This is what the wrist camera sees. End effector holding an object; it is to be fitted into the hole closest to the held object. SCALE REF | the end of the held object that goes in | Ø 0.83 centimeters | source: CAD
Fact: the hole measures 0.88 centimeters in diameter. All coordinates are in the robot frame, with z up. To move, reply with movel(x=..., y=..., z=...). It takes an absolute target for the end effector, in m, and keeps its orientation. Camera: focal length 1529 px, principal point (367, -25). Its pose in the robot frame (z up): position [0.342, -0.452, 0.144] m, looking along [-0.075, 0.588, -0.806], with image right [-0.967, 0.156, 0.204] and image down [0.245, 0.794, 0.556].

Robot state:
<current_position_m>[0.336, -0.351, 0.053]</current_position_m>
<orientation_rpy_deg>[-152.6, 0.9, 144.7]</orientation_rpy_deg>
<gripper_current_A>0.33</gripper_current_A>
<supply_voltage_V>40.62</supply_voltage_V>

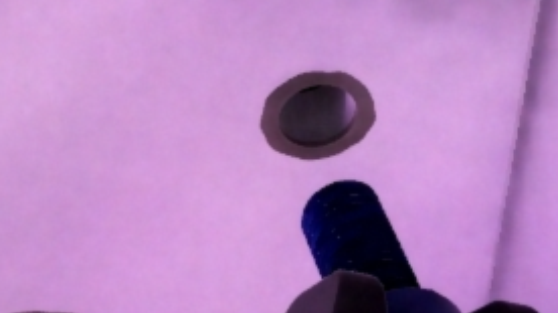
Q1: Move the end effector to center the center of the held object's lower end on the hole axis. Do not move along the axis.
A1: movel(x=0.335, y=-0.347, z=0.053)
